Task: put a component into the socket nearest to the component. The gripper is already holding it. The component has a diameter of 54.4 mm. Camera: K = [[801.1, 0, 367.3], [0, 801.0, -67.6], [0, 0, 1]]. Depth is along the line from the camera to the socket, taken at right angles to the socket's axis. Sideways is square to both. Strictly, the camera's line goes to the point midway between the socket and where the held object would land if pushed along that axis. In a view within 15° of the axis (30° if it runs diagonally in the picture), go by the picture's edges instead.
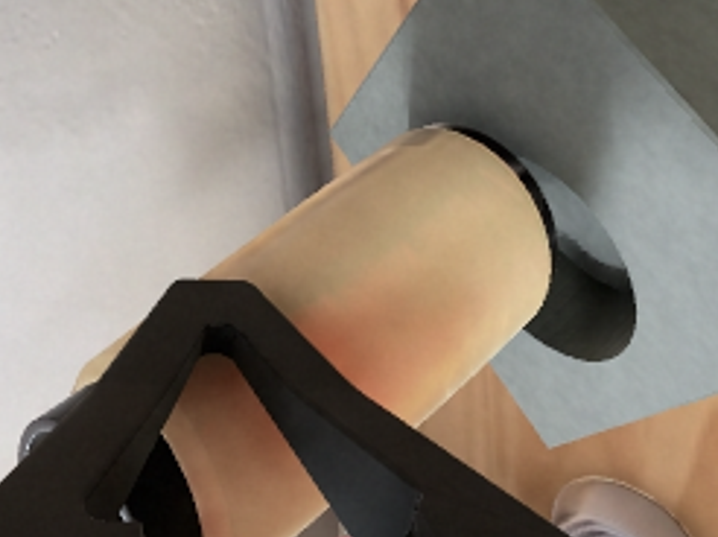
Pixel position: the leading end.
(465, 220)

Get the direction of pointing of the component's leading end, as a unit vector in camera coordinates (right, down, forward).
[0.61, -0.14, 0.78]

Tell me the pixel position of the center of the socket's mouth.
(535, 255)

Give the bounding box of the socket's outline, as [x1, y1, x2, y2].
[451, 151, 636, 361]

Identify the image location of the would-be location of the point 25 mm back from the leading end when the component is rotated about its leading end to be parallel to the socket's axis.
(396, 273)

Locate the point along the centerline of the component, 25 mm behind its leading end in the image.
(410, 264)

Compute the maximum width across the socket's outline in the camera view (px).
246

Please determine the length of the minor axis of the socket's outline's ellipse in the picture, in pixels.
131

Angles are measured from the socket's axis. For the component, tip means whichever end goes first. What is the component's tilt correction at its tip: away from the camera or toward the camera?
The tip needs 16° toward the camera.

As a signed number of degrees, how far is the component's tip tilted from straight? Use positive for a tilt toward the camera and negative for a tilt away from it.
-16°

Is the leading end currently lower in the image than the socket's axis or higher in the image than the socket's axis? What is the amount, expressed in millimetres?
17 mm higher

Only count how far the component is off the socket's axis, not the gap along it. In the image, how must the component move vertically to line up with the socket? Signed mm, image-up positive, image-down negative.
-17 mm

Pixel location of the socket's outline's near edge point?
(593, 212)

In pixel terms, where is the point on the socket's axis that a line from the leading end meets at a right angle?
(512, 275)

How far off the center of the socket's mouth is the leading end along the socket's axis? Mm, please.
9 mm

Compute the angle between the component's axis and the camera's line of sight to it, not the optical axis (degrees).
41

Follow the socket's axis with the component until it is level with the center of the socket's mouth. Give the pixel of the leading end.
(487, 202)
